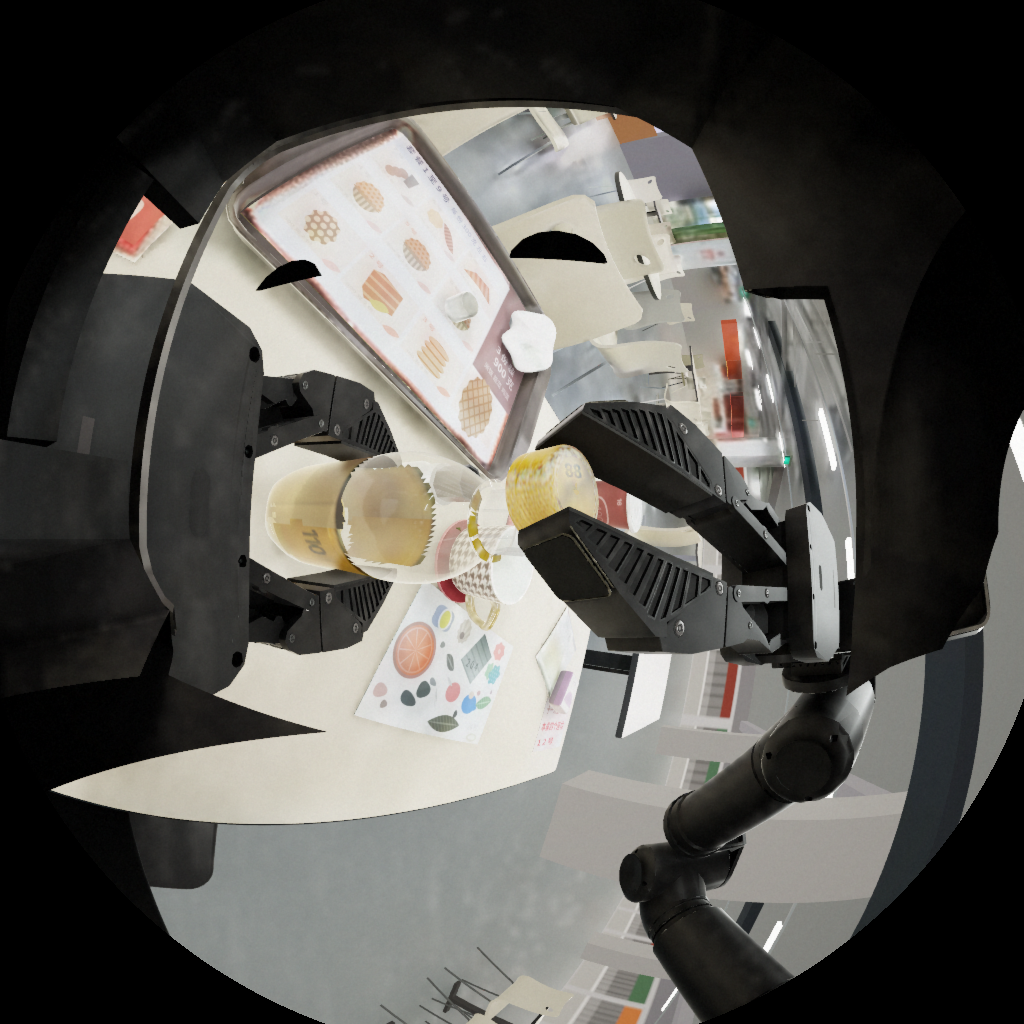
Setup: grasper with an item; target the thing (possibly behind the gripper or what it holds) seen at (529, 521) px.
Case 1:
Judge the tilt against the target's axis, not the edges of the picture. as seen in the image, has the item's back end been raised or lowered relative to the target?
it's been raised.

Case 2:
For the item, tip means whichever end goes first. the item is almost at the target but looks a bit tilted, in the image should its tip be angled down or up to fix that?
its tip should be angled up.

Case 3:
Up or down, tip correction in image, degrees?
Up 8°

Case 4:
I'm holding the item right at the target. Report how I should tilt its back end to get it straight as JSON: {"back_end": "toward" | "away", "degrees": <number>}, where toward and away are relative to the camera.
{"back_end": "away", "degrees": 9}

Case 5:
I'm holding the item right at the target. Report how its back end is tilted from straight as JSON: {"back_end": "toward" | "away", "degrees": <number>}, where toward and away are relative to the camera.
{"back_end": "toward", "degrees": 9}

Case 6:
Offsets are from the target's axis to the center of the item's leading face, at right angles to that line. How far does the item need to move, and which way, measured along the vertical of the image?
8 mm toward the bottom

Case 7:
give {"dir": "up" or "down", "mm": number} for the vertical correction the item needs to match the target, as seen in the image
{"dir": "down", "mm": 8}

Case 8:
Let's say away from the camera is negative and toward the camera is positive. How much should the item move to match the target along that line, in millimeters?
-6 mm
